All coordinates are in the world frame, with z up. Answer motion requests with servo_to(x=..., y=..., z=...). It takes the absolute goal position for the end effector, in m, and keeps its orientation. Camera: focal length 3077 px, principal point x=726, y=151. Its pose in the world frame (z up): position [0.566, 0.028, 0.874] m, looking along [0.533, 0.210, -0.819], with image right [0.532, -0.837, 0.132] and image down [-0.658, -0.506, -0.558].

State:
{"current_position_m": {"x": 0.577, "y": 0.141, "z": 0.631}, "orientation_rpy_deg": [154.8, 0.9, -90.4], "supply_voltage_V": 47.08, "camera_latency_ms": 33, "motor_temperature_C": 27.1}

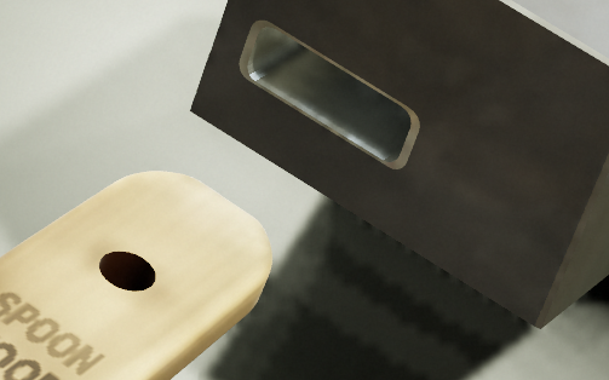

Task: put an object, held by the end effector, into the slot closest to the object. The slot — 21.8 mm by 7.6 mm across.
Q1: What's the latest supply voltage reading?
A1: 47.08 V
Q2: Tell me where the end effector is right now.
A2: {"x": 0.577, "y": 0.141, "z": 0.631}
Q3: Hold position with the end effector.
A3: servo_to(x=0.577, y=0.141, z=0.631)
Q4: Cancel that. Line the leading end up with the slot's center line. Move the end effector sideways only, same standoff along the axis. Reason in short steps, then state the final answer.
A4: Now at {"x": 0.577, "y": 0.141, "z": 0.631}
Move by {"x": 0.004, "y": 0.002, "z": 0.007}
x: 0.577 + 0.004 = 0.581
y: 0.141 + 0.002 = 0.143
z: 0.631 + 0.007 = 0.638
So: servo_to(x=0.581, y=0.143, z=0.638)
